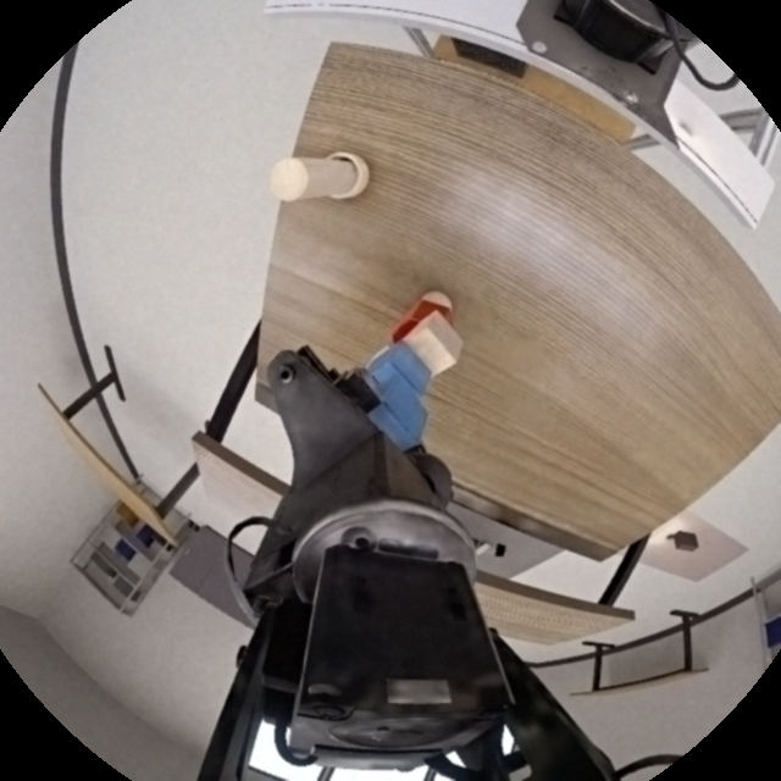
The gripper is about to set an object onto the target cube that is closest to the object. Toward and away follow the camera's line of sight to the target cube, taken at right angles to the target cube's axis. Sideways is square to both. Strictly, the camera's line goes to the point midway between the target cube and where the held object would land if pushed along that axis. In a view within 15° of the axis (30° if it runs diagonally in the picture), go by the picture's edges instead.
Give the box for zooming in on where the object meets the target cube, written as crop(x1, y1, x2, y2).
crop(300, 320, 470, 490)
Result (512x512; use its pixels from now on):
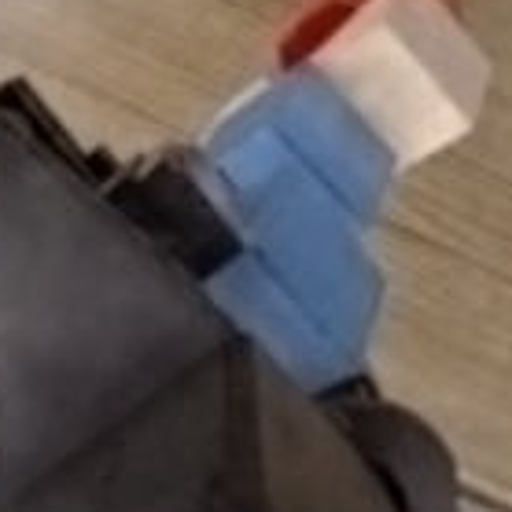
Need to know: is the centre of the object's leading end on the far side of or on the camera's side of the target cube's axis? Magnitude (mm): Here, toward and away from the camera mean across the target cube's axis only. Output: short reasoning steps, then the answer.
Leading end at (276,259), target cube at (267,210)
Gap along the axis ≈ 16.1 mm
Pushed straight on, it lands at (302,209)
Its miss has a component of 16.6 px towards the camera
Scale that way ≈ 3.98 px/mm
Offset = 16.6 / 3.98 = 4.2 mm
Final answer: 4.2 mm to the camera's side
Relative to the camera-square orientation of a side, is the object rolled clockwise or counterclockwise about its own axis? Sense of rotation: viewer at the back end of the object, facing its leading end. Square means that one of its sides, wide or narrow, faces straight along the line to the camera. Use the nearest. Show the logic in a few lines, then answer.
Across its leading end, its midline runs from (226,197) to (324,319)
Square to the camera, that would run from (205,221) to (347,297)
So it's rolled about 27° clockwise
Final answer: Clockwise
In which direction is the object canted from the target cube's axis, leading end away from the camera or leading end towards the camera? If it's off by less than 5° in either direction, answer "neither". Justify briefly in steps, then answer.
Leading end at (276,259)
20 mm back along its center line: (244,317)
If it were straight, that would be at (239,332)
The difference has a component of 14.2 px towards the camera
At about 4.19 px/mm, that's 14.2 / 4.19 = 3.4 mm
Its back end leans asin(3.4 / 20) = 10° that way, so its leading end points away from the camera
Final answer: Away
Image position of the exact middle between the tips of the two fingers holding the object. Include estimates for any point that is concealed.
(238,302)
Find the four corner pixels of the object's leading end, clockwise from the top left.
(165,237), (293,153), (392,282), (261,352)
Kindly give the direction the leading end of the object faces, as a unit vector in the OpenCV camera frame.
[0.26, -0.43, 0.86]
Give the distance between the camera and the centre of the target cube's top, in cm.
18.9 cm
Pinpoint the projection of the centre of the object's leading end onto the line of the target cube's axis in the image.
(239,259)
